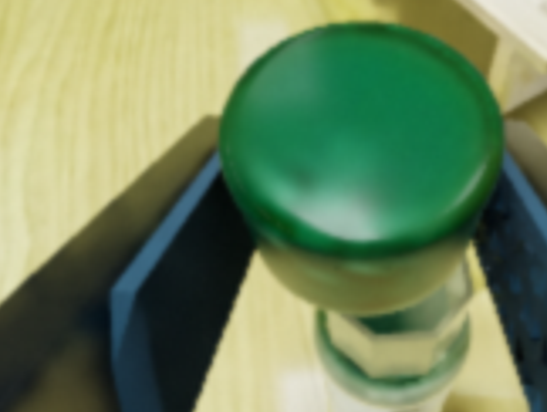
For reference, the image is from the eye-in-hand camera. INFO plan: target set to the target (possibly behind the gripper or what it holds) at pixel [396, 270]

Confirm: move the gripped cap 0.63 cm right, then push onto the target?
No. Swing the gripped cap's rear end 5 degrees to the far side, pivoting on its leading end. Then make that move, and push it straight on.
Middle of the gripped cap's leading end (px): [362, 209]
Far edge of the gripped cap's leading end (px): [369, 120]
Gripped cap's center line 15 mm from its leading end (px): [362, 156]
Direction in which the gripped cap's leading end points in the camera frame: [0.00, 0.47, 0.88]
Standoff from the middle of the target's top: 1.99 cm
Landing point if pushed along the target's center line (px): [362, 268]
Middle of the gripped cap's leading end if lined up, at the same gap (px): [403, 212]
